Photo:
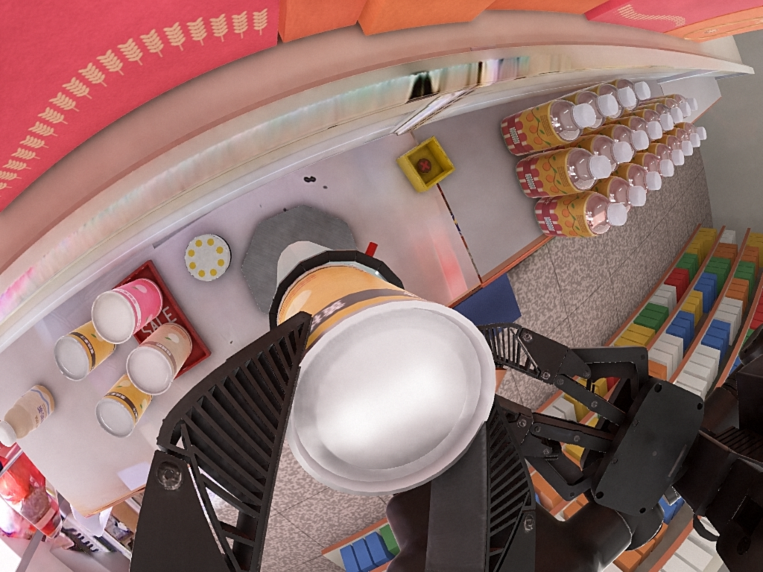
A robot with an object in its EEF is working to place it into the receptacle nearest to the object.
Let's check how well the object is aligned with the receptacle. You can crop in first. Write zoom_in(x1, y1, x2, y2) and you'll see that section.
zoom_in(250, 220, 500, 470)
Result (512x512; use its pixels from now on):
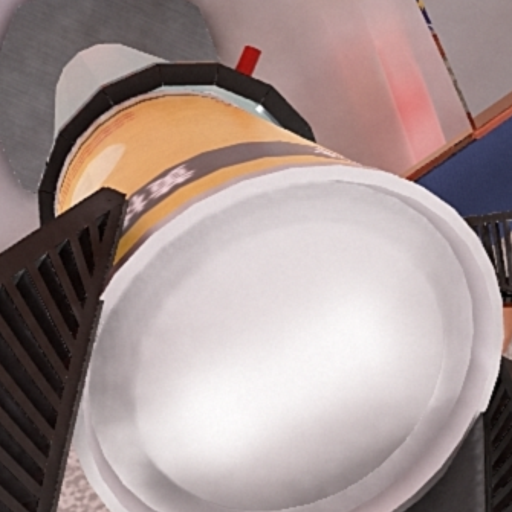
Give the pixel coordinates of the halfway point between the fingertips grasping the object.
(281, 277)
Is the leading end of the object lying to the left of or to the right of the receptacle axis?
left
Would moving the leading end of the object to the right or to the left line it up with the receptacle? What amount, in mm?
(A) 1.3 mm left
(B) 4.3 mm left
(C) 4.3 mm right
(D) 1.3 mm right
C
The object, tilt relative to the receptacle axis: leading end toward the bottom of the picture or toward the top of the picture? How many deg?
0°
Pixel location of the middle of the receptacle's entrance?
(190, 212)
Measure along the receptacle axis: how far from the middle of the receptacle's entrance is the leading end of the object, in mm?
3.5 mm
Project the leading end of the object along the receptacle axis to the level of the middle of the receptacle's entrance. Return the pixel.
(173, 206)
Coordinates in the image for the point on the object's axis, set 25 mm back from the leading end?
(196, 239)
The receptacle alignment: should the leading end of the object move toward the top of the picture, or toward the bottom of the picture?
down
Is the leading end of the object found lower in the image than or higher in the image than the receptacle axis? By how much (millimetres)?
2.0 mm higher
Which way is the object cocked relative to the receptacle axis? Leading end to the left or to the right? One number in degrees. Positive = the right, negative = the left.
-1
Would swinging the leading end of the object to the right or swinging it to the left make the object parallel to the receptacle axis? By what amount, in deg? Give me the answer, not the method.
1° right
